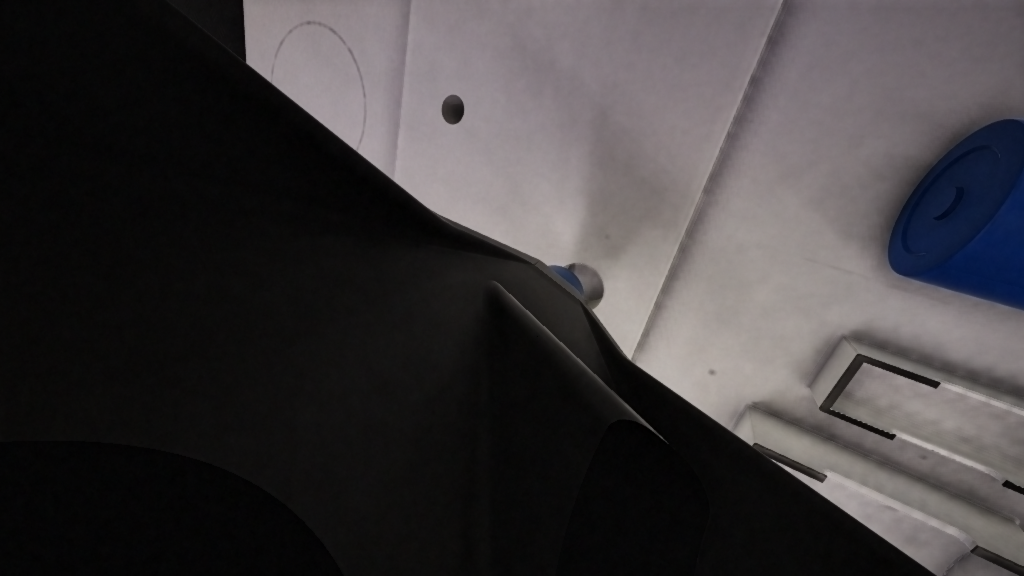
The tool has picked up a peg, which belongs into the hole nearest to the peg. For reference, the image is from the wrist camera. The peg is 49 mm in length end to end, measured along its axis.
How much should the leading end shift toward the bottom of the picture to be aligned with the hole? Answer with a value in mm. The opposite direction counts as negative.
+5
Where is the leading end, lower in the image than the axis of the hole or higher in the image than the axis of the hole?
higher
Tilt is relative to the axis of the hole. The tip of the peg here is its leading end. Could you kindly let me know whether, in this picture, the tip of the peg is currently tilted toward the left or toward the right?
The tip is tilted toward the left.
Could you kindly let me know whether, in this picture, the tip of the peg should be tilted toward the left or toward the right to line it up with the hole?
The tip should be tilted toward the right.
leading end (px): (554, 294)
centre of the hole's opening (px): (577, 288)
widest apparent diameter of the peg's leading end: 61 px
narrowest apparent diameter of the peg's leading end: 57 px
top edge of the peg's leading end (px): (555, 265)
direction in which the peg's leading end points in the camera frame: [0.35, -0.19, 0.92]
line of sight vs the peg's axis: 18°
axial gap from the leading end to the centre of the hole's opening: 25 mm
